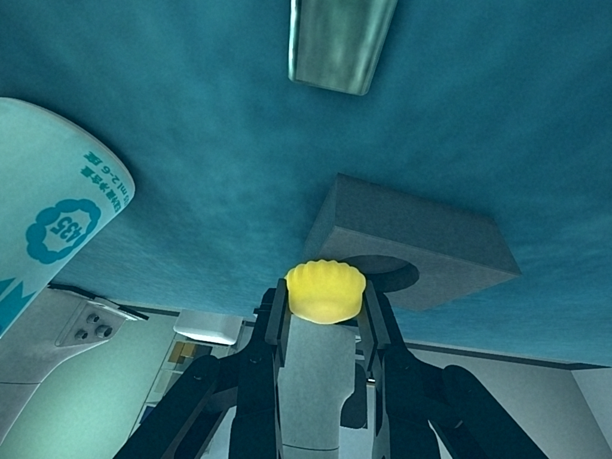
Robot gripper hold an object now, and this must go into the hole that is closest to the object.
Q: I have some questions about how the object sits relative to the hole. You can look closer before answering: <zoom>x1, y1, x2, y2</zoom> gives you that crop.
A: <zoom>170, 120, 470, 420</zoom>
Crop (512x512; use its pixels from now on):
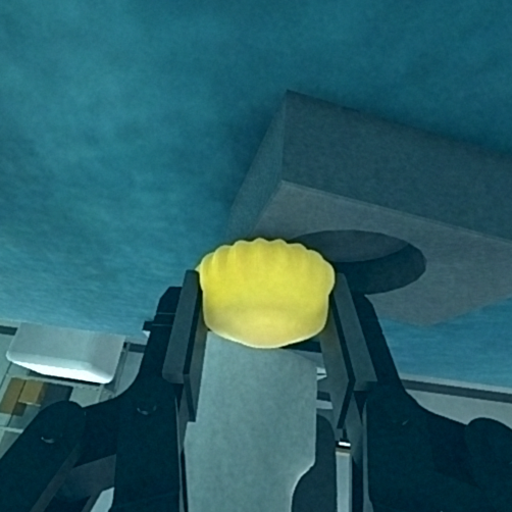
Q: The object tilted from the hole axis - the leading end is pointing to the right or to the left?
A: left
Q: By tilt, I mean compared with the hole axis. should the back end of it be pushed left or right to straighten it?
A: left
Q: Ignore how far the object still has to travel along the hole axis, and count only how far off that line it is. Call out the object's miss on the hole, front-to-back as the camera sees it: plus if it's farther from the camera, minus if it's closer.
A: +1.5 mm
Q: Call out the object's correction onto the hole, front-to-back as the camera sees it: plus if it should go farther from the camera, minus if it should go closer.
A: -1.5 mm
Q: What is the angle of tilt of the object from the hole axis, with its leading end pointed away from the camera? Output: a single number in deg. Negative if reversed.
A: +5
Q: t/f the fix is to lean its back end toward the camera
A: false
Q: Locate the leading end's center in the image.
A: [263, 272]
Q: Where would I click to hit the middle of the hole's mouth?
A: [343, 267]
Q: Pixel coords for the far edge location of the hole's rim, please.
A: [337, 295]
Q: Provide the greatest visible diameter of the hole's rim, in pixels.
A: 158 px
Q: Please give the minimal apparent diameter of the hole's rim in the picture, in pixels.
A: 66 px
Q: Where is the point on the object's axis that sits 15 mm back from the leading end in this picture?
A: [264, 315]
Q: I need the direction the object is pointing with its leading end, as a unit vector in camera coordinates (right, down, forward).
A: [0.05, -0.74, 0.67]
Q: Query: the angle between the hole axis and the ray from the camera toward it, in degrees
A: 65 deg
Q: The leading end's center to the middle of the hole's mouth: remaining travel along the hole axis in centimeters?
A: 0.27 cm
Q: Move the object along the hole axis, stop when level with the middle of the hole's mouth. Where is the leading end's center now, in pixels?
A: [264, 265]
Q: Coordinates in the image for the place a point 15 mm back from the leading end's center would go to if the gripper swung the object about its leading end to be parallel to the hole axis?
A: [259, 316]
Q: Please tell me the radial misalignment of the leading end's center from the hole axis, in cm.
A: 2.62 cm
